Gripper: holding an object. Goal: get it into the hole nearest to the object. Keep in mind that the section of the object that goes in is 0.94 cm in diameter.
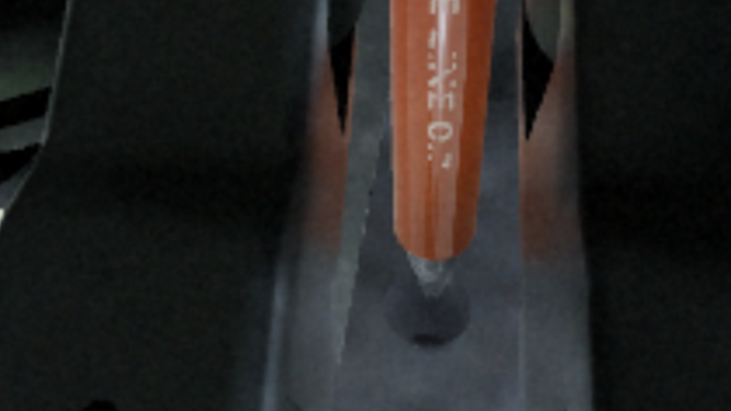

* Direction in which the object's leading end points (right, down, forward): [0.08, 0.61, 0.79]
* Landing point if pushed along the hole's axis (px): (432, 302)
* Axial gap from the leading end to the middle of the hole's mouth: 1.1 mm
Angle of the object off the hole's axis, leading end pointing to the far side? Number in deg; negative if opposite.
3.2
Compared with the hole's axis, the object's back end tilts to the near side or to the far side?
Near side
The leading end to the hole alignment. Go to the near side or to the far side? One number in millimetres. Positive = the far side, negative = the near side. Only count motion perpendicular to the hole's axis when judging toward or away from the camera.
-1.1
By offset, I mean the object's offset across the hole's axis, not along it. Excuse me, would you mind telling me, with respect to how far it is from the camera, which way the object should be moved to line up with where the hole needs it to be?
Nearer the camera
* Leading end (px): (432, 298)
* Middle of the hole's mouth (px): (427, 307)
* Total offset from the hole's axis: 1.3 mm
